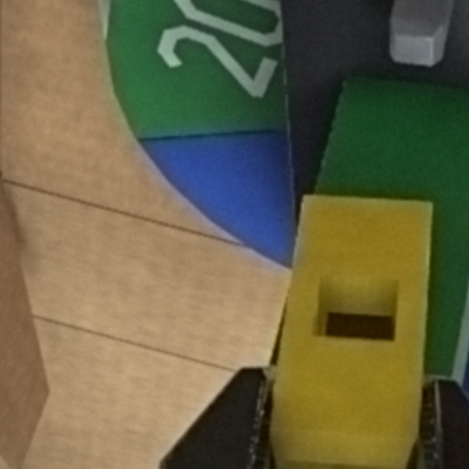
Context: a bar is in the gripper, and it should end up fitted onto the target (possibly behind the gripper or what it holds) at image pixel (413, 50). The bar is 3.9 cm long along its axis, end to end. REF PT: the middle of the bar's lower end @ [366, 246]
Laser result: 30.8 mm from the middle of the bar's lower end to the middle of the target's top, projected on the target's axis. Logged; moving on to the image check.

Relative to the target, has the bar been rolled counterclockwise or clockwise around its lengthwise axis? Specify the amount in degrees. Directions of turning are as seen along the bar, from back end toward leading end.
0 deg
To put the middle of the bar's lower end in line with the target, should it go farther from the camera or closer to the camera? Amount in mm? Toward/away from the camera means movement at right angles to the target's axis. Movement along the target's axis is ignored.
Farther, 1 mm
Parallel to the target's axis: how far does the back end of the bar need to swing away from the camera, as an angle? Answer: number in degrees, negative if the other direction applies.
15
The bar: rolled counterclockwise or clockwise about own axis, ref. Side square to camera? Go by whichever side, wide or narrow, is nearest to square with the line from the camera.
Counterclockwise
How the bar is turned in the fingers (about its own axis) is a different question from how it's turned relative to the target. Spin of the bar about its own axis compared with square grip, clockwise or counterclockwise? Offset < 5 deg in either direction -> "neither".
neither
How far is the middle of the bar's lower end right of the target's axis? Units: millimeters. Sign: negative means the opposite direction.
0
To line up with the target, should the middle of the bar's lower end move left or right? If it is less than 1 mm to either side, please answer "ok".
ok
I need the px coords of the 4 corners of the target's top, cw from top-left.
[390, 31], [437, 37], [436, 69], [389, 64]
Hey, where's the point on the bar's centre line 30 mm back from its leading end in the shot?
[346, 440]
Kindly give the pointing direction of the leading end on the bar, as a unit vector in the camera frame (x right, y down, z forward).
[0.12, -0.64, 0.76]
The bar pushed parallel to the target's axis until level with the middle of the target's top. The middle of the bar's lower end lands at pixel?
[413, 47]
